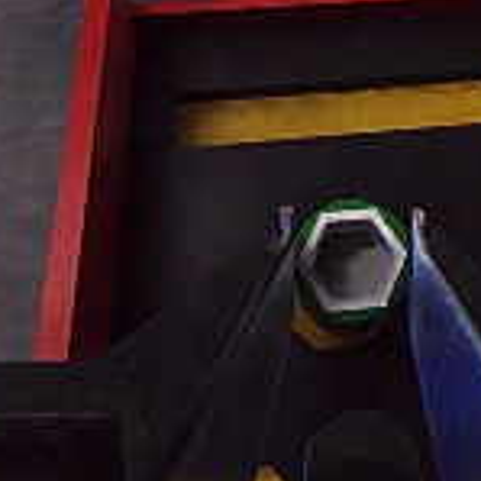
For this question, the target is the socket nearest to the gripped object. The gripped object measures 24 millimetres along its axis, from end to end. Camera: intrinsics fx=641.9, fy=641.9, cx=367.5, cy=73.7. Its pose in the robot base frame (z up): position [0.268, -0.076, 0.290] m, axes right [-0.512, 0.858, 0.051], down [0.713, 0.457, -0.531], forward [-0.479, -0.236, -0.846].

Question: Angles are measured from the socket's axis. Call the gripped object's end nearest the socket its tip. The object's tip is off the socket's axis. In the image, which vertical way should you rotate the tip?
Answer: Down

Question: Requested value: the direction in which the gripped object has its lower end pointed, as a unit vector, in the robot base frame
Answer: [-0.07, -0.04, -1.00]

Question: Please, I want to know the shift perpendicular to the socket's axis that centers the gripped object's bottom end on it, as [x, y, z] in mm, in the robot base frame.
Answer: [1.5, -2.6, 0.0]

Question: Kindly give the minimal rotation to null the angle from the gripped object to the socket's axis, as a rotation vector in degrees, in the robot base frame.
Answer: [2, -4, 0]

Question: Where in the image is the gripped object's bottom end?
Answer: (349, 281)

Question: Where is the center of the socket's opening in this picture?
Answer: (335, 288)

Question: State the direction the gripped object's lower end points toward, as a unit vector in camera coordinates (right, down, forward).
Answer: [-0.05, 0.46, 0.89]

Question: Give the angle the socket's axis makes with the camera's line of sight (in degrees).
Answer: 14 degrees

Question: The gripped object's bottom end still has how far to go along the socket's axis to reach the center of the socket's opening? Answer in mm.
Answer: Unclear when looking along the axis: roughly 0 to 13 mm. A look from the side would settle it.
